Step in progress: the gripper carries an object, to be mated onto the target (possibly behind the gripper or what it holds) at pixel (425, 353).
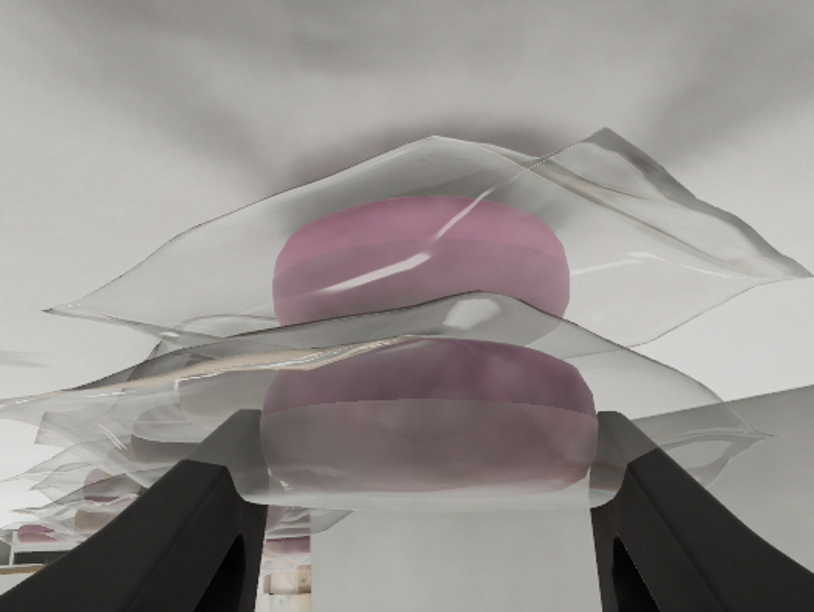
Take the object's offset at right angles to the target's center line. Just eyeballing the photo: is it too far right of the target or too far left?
It's too far right.
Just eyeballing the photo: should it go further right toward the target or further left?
It should go further left.
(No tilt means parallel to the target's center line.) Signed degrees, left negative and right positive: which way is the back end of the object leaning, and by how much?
-3.1°
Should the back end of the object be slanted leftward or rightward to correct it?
It should be slanted rightward.
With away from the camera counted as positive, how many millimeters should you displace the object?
6.6 mm
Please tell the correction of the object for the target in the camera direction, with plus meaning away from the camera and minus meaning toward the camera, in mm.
+6.6 mm
